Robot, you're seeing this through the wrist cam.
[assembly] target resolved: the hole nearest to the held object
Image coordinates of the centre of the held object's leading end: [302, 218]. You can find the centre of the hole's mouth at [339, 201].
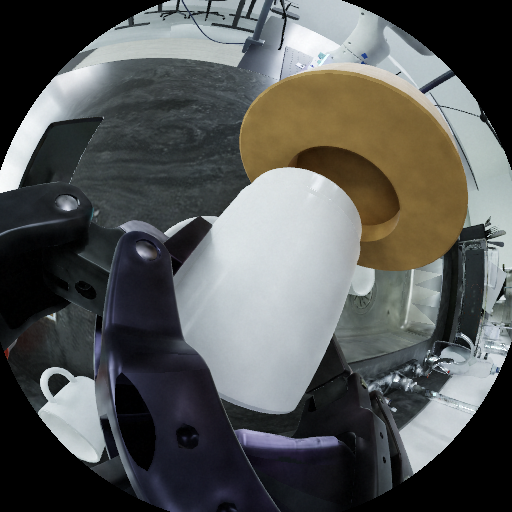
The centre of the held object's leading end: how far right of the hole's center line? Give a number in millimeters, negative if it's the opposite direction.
-12.7
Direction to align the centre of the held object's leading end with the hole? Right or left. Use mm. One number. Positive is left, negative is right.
-12.7
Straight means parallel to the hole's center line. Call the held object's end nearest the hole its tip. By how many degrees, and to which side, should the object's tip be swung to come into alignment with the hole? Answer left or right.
5 degrees, right
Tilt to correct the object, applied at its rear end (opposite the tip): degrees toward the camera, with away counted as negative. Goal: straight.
-11°
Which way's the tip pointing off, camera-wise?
Away from the camera.
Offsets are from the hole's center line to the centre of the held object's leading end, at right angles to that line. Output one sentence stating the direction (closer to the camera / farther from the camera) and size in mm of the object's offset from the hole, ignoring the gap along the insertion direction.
The object is 8.9 mm farther from the camera.
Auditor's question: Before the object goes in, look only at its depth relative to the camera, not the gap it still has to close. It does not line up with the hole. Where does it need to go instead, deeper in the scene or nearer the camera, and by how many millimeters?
Nearer the camera, 8.9 mm
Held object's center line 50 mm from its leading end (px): [260, 295]
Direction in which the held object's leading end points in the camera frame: [0.49, -0.77, 0.41]
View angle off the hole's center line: 49 deg
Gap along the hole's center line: 17.8 mm
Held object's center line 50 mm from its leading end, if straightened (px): [252, 294]
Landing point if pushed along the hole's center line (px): [316, 197]
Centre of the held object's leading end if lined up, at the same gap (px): [326, 223]
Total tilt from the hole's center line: 12 deg
